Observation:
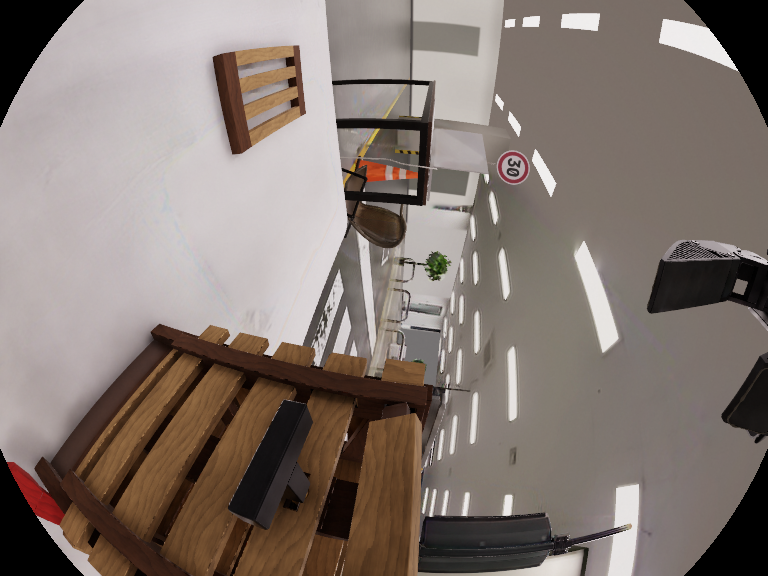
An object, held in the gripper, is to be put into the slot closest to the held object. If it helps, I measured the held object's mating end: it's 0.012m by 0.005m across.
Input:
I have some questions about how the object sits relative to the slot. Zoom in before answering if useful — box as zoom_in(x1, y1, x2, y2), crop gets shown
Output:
zoom_in(320, 360, 460, 500)
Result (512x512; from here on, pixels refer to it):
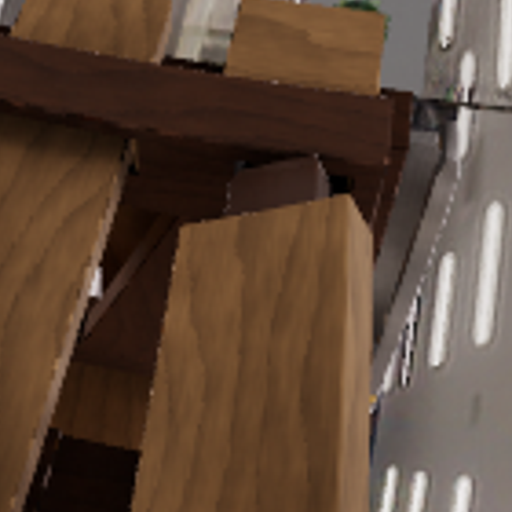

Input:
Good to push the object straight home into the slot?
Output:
No. Tilt the object's tail end 4 deg to the left and 5 deg away from the viewer, pivoting on its leading end. Turn it 26 deg clockwise, as seen from its tail end. Move the object 1.9 mm to the right and 4.4 mm away from the viewer. Then guide it straight in.
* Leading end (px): (281, 169)
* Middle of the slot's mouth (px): (293, 184)
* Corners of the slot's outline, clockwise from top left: (240, 163), (350, 179), (344, 203), (238, 187)
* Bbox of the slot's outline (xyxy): [238, 163, 350, 203]
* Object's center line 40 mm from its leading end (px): (255, 442)
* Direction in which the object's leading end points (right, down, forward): [0.10, -0.43, 0.90]
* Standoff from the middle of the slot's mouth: 1.0 mm
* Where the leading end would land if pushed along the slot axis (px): (282, 163)
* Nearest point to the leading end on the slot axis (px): (292, 190)
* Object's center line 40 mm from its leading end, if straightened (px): (226, 451)
